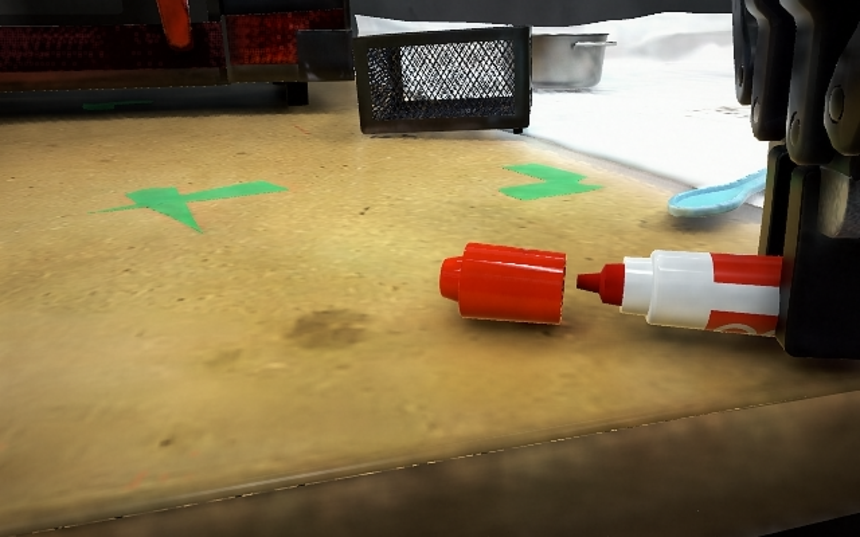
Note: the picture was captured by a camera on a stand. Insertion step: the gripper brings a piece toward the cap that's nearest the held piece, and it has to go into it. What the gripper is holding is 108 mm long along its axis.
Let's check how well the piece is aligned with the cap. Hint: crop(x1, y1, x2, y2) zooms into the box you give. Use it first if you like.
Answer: crop(500, 190, 700, 390)
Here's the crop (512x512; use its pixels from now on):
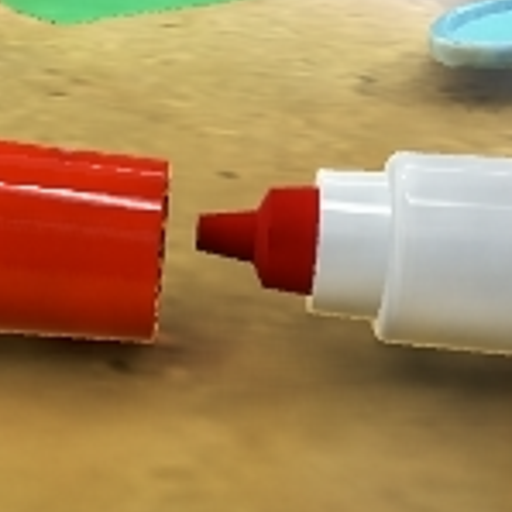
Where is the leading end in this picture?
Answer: [196, 232]
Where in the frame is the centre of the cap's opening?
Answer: [162, 251]
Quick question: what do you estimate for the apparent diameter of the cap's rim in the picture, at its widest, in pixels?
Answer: 151
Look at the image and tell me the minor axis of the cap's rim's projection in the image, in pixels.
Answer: 4
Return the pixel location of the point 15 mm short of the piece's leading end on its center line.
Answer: [373, 245]
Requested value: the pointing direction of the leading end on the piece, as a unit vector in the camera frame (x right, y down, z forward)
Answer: [-0.97, -0.07, 0.23]
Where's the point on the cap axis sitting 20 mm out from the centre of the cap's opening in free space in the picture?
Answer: [396, 273]
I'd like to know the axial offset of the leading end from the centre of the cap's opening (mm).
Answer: 3
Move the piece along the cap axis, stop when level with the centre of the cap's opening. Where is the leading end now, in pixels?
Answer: [164, 229]
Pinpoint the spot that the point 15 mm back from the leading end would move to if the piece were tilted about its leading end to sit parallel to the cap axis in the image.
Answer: [373, 248]
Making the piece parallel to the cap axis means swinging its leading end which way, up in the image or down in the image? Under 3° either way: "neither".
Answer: neither
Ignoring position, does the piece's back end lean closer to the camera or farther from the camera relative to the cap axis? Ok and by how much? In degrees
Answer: 0°
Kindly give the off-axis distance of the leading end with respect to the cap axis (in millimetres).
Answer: 2
